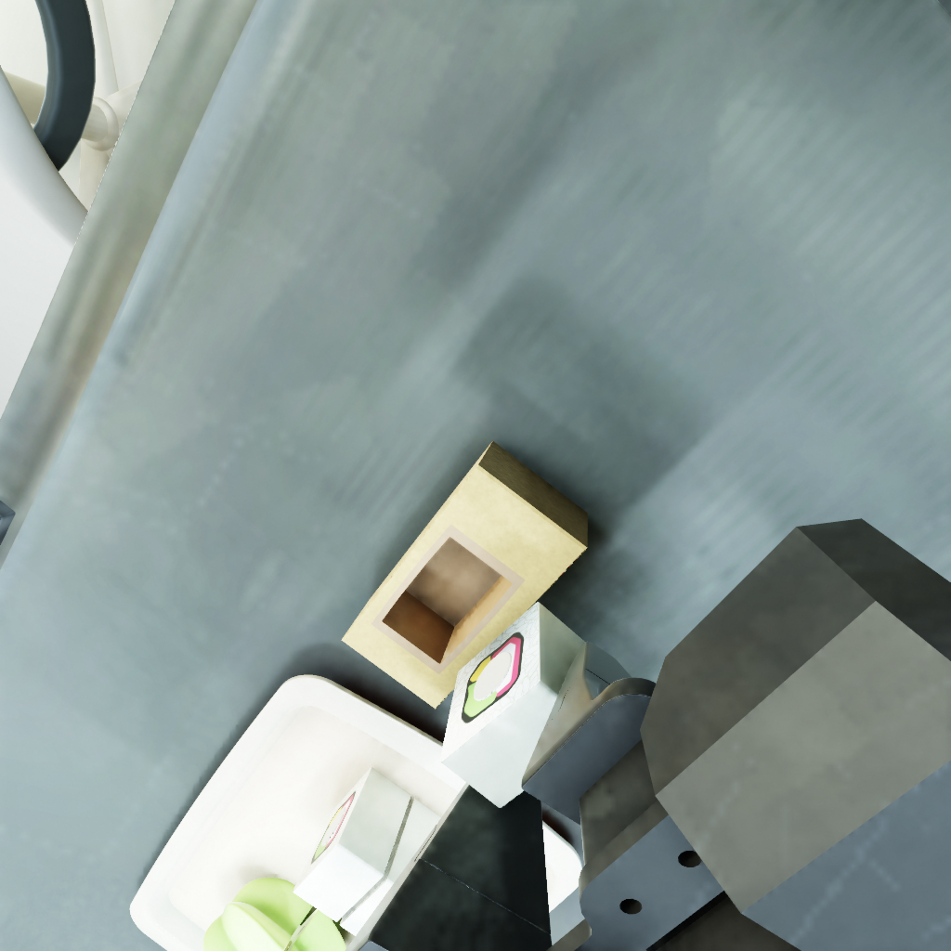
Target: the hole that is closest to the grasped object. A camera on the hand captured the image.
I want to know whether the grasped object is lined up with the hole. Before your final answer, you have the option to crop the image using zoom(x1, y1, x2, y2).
zoom(270, 360, 780, 870)
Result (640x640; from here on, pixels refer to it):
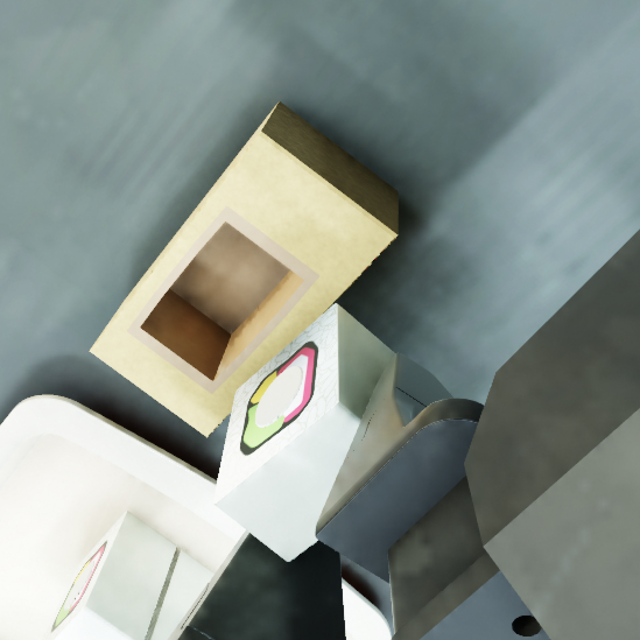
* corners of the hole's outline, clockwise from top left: [224, 219], [305, 281], [214, 382], [138, 326]
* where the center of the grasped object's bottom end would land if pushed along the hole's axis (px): [317, 365]
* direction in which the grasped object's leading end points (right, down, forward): [0.10, -0.32, 0.94]

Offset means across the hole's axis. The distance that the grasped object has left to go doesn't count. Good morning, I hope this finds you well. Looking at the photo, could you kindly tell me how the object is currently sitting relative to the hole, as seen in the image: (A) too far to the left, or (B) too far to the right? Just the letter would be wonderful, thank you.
B
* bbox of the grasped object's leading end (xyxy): [235, 301, 399, 440]
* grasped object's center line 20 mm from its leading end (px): [313, 428]
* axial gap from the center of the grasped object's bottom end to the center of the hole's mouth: 3.5 mm

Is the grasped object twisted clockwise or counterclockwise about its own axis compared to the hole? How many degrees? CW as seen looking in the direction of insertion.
6.0 degrees clockwise
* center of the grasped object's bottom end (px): [315, 373]
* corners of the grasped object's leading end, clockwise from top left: [235, 390], [337, 301], [399, 355], [295, 440]
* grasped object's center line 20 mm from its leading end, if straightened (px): [306, 427]
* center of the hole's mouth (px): [218, 304]

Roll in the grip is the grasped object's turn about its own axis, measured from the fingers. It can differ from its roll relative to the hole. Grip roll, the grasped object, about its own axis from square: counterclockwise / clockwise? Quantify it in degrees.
7.8 degrees clockwise

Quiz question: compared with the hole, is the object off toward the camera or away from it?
Away from it

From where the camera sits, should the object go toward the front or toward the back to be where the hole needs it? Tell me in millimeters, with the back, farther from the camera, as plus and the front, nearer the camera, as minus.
-8.0 mm

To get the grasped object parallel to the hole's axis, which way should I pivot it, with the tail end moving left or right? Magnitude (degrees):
4.7 degrees left

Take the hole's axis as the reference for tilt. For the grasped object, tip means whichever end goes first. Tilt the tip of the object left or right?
Right
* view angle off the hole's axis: 34.1 degrees
